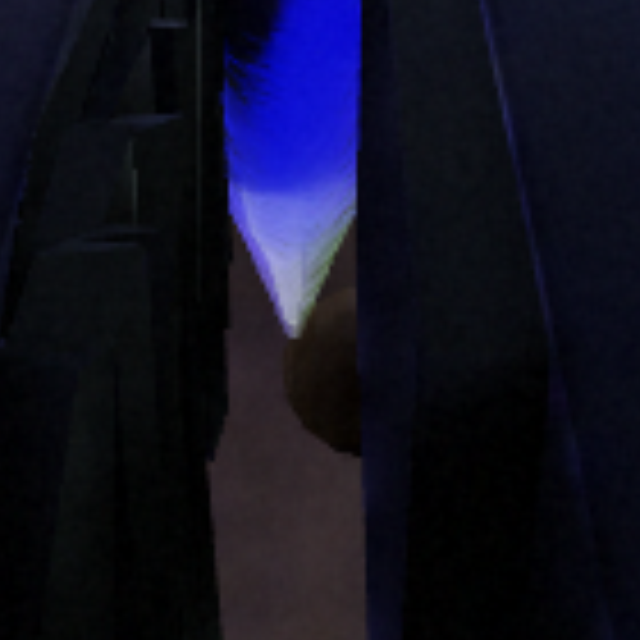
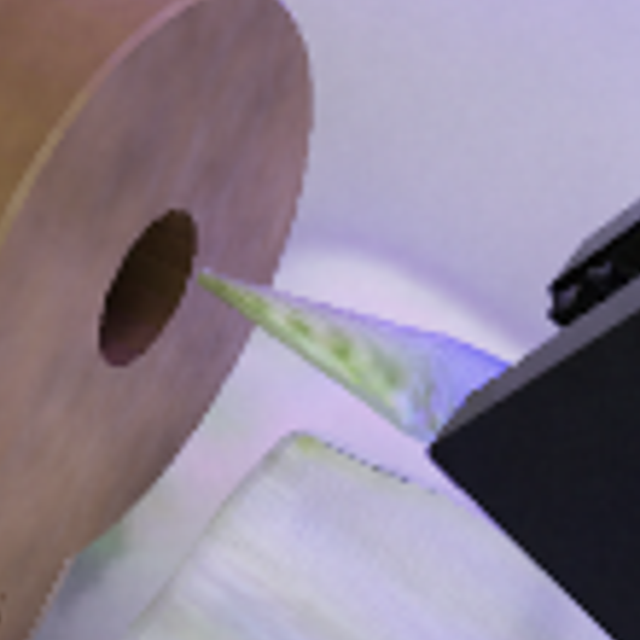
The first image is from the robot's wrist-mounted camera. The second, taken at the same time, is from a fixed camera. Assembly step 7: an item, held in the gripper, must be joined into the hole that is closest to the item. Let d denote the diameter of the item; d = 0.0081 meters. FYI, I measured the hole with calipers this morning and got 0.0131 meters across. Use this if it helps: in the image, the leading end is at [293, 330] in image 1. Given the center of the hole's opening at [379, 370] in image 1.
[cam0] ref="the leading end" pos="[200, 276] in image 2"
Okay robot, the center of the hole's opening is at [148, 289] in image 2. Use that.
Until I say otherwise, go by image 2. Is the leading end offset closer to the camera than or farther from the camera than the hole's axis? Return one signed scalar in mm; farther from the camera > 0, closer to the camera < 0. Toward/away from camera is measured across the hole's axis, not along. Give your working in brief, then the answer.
Image 2: leading end at [200, 276], hole at [148, 289]
Image 1: leading end at [293, 330], hole at [379, 370]
Let g be the gap along the axis, d the offset away from image 2's camera, and s the offset downward in image 2
s ≈ -2.6 mm
In image 2 it looks 3.2 mm out along the axis: 0.91 g + 0.41 d = 3.2
In image 1 it looks -6.1 mm across the axis (right is positive): -0.77 d + 0.64 s = -6.1
Solving: g = 0.9 mm, d = 5.8 mm
So: 5.8

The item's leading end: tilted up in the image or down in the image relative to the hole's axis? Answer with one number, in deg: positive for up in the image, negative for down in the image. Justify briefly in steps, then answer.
Leading end at [200, 276]
20 mm back along its center line: [428, 385]
If it were straight, that would be at [426, 384]
The difference has a component of 0.9 px down in the image
At about 13.47 px/mm, that's 0.9 / 13.47 = 0.1 mm
Its back end leans asin(0.1 / 20) = 0° that way
So: 0

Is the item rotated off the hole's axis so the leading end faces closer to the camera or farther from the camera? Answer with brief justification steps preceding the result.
Leading end at [200, 276]
20 mm back along its center line: [428, 385]
If it were straight, that would be at [426, 384]
The difference has a component of 2.0 px farther from the camera
At about 3.62 px/mm, that's 2.0 / 3.62 = 0.6 mm
Its back end leans asin(0.6 / 20) = 2° that way, so its leading end points closer to the camera
So: closer

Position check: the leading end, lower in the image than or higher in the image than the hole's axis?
higher
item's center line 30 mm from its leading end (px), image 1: [291, 88]
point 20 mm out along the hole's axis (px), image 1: [398, 235]
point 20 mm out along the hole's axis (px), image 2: [379, 401]
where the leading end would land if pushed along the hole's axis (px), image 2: [190, 271]
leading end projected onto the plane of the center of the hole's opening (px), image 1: [293, 336]

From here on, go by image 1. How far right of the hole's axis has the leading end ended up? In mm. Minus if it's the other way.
-6.0

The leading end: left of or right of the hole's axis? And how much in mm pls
left, 6.0 mm
